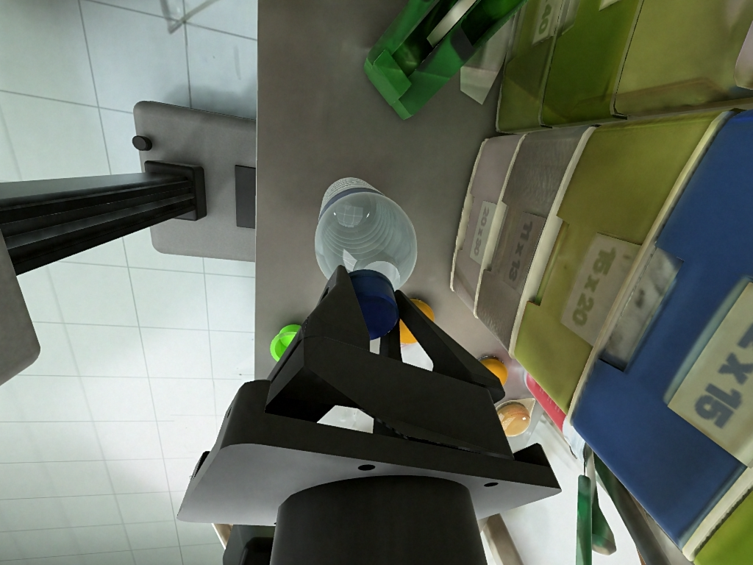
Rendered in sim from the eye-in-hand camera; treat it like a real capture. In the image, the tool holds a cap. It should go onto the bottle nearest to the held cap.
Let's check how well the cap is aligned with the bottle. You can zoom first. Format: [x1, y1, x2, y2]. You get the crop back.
[320, 230, 440, 350]
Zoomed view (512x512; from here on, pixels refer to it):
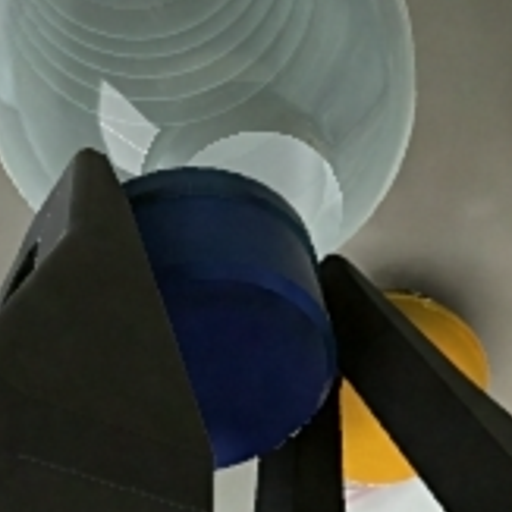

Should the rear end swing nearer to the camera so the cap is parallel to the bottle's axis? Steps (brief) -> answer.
If it were straight, the cap would be seen about 27° from end-on
It's seen about 37° from end-on
Its rear end leans 37 - 27 = 10° further from the camera, so its leading end points nearer to the camera
=> yes

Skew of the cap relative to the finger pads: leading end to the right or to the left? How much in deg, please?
1 degree left

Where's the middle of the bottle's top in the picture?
(254, 216)

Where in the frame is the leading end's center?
(184, 280)

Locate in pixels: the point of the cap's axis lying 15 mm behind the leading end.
(197, 354)

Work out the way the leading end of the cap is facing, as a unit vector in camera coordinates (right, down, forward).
[-0.14, -0.56, 0.82]

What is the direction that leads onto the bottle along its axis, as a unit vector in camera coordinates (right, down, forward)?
[-0.14, -0.39, 0.91]

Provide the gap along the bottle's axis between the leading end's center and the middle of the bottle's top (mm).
16.6

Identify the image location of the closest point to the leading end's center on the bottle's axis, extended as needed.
(273, 264)
